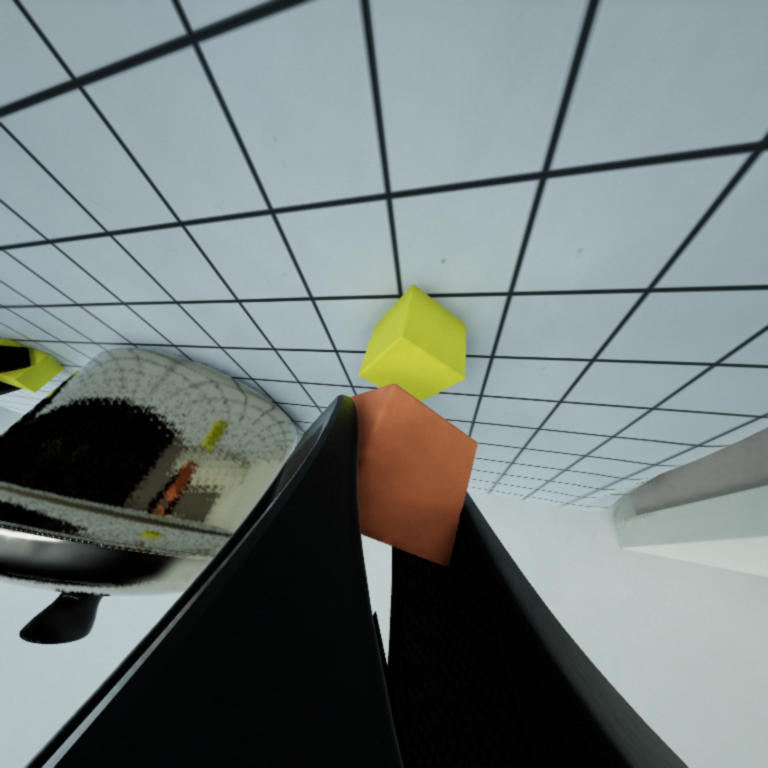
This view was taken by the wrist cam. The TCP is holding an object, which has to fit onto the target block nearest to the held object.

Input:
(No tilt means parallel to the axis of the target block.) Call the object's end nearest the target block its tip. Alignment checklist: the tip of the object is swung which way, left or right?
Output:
right
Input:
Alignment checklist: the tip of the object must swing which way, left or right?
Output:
left
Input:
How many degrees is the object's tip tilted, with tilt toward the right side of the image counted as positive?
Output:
11°
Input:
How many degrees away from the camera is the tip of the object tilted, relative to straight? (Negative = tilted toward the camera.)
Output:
-8°
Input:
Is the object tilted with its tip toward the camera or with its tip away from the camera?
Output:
It's tilted 8° with its tip toward the camera.
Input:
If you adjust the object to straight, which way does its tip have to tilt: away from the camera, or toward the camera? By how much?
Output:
Away from the camera, 8 degrees
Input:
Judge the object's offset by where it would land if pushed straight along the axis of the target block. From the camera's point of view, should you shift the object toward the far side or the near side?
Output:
The far side
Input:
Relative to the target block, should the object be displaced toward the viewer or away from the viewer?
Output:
Away from the viewer
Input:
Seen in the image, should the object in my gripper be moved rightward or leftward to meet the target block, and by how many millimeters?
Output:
Leftward, 1 mm
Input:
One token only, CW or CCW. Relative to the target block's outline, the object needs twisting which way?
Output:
CCW
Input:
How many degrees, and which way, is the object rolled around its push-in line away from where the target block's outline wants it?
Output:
4° clockwise.
